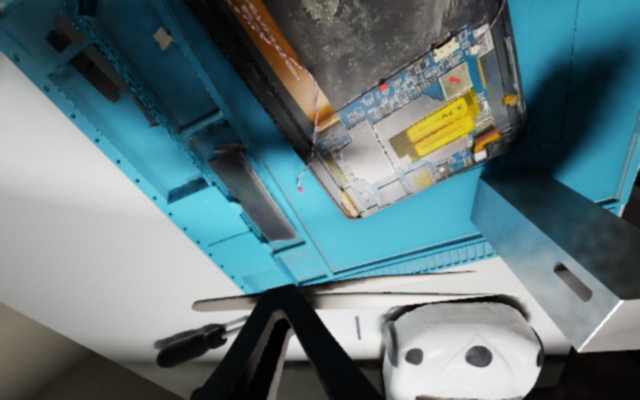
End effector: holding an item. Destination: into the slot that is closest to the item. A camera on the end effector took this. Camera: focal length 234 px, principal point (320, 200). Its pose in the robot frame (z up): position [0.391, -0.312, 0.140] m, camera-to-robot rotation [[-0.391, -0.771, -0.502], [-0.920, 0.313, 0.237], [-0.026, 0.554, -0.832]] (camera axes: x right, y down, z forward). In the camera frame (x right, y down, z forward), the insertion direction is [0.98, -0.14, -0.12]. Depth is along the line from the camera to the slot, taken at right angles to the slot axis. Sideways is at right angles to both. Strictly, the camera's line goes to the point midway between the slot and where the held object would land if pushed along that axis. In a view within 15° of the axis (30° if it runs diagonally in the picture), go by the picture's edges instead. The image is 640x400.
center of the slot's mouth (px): (571, 280)
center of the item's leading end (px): (487, 281)
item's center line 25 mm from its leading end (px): (427, 287)
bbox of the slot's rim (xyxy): [553, 261, 592, 302]
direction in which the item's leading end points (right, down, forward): [0.99, -0.13, -0.09]
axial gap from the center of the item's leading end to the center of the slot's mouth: 31.3 mm
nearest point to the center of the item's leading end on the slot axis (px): (489, 287)
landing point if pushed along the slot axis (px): (568, 274)
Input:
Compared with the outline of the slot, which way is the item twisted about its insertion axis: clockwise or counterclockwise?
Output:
It's twisted counterclockwise.
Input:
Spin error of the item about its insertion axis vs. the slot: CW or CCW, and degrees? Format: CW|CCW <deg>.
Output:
CCW 9
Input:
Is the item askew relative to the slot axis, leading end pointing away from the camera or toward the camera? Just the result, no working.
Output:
away
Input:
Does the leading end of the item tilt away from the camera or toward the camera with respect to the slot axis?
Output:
away
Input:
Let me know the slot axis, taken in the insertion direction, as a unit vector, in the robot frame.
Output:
[-0.22, -0.98, 0.00]
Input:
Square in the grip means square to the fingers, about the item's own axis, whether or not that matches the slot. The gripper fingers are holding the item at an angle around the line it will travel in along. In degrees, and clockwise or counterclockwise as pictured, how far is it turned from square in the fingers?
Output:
6 degrees, counterclockwise
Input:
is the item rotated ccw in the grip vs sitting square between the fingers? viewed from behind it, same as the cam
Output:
yes
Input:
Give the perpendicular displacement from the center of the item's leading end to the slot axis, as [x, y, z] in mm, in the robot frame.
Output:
[-1.1, 0.2, 2.1]
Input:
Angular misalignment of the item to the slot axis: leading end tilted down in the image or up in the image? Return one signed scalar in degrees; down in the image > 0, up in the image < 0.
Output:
0
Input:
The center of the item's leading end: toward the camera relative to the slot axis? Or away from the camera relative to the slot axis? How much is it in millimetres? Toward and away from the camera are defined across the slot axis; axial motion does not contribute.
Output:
0.2 mm away
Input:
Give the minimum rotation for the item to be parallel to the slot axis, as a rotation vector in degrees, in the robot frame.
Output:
[-1, 0, 1]
